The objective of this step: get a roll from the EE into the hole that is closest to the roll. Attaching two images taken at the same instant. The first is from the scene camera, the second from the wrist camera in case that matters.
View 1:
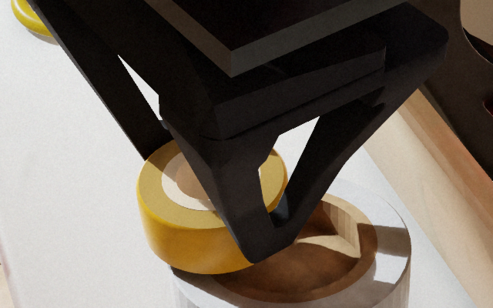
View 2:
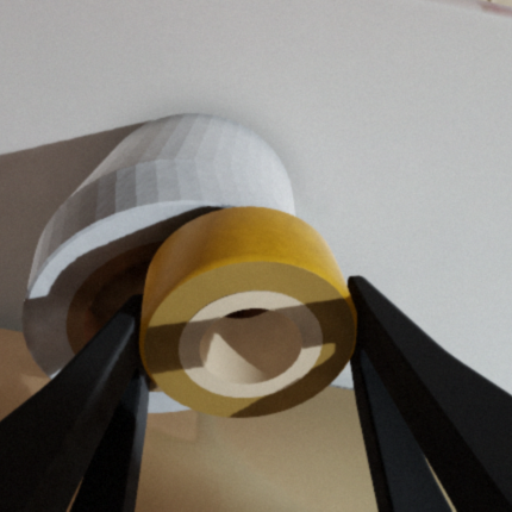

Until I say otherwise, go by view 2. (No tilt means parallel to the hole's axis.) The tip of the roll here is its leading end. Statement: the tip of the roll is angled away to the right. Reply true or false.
true
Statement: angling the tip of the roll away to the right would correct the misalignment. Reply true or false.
false
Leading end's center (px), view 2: (242, 285)
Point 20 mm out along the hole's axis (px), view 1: (285, 186)
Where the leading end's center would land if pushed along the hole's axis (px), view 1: (218, 235)
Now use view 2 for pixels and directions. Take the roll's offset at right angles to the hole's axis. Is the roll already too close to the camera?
Yes
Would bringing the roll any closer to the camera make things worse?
Yes
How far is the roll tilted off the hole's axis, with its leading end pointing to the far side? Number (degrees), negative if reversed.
+4.8
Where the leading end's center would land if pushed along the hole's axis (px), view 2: (238, 269)
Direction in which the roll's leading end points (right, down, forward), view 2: [-0.09, -0.45, 0.89]
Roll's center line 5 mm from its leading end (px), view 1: (215, 209)
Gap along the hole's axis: 5.1 mm
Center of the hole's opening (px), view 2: (178, 322)
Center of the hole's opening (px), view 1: (287, 241)
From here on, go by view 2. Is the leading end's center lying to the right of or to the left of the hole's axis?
Right
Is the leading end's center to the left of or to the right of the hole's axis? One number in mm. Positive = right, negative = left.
+16.3
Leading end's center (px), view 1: (216, 221)
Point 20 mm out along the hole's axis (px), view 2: (186, 394)
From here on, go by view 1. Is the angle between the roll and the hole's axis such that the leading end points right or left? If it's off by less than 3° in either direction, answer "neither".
neither
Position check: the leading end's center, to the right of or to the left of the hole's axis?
Left
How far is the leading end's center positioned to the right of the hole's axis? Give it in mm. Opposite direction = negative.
-20.3
